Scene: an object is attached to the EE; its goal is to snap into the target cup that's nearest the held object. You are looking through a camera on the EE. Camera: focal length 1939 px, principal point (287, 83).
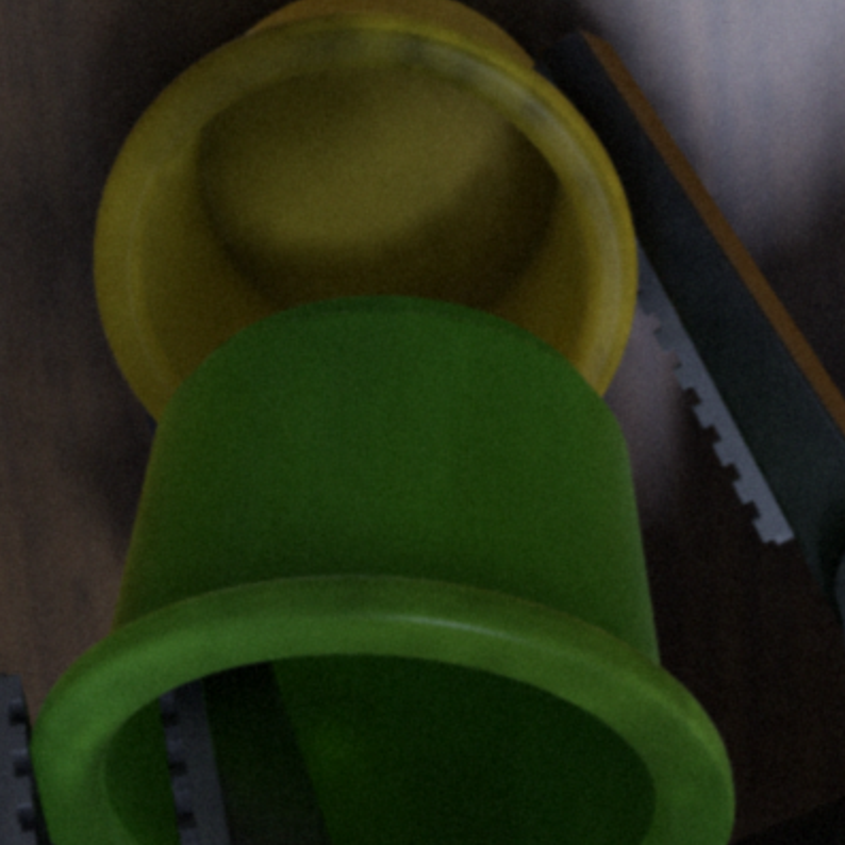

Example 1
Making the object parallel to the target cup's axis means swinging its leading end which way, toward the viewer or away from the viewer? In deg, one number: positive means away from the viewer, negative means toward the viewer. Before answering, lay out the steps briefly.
Leading end at (390, 439)
30 mm back along its center line: (377, 764)
If it were straight, that would be at (378, 649)
The difference has a component of 133.8 px away from the viewer
At about 11.78 px/mm, that's 133.8 / 11.78 = 11.4 mm
Its tail end leans asin(11.4 / 30) = 22° that way, so its leading end points toward the viewer
Answer: 22
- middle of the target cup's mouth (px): (360, 282)
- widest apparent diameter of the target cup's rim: 449 px
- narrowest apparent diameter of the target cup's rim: 407 px
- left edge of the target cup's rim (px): (135, 263)
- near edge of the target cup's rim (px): (376, 67)
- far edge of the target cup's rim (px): (345, 481)
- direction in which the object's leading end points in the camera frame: [0.07, -0.65, 0.75]
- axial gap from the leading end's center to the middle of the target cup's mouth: 31.5 mm
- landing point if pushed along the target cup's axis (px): (399, 284)
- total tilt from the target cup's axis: 22 deg
